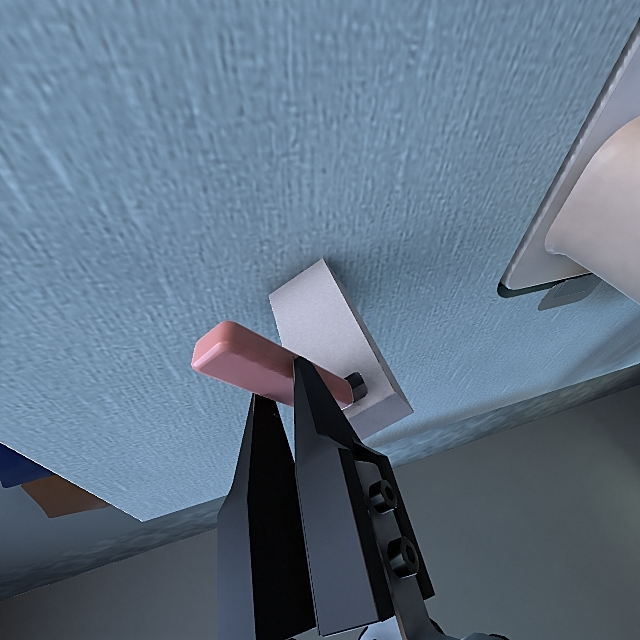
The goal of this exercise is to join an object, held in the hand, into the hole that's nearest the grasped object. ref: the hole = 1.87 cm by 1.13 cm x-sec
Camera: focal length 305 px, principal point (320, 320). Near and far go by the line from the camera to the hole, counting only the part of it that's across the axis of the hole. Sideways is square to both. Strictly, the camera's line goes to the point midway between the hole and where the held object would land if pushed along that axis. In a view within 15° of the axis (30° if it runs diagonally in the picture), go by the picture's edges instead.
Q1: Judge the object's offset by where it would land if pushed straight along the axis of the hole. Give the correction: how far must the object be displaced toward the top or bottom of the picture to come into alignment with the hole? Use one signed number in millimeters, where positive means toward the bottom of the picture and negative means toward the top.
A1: -3.8 mm

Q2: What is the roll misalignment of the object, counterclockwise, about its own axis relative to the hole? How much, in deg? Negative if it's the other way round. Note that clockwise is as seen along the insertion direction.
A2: -10.9

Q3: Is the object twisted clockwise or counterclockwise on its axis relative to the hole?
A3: clockwise

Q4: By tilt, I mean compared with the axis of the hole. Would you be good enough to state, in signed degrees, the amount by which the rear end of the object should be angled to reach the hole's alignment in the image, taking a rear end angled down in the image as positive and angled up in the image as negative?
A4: -7.6°

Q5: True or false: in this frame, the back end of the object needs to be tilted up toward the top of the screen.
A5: True

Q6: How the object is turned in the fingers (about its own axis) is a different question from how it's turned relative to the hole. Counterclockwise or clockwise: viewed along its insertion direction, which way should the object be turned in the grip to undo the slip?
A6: It should be turned counterclockwise in the grip.

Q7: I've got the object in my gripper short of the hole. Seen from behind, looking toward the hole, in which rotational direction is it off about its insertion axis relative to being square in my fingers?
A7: Clockwise

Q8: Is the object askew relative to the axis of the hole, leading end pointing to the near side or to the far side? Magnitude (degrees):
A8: near side, 9.3°

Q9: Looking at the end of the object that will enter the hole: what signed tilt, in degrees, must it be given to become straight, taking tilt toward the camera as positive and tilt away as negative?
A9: -9.3°

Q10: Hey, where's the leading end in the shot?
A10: (338, 401)

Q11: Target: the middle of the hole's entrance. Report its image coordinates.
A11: (343, 393)

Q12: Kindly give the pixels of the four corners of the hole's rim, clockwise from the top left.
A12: (319, 392), (358, 369), (369, 393), (328, 417)

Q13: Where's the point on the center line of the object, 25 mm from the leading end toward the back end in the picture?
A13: (291, 380)

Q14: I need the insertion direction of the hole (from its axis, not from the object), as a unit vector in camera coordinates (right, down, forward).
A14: [0.48, 0.50, 0.72]

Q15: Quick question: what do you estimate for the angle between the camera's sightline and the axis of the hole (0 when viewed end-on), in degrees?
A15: 31.7°

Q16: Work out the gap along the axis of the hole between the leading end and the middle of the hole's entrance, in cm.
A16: 0.14 cm

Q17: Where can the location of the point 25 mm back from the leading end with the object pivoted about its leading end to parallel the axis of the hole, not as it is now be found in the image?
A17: (304, 377)

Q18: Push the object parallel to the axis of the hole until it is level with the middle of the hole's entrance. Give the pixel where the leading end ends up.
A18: (339, 402)
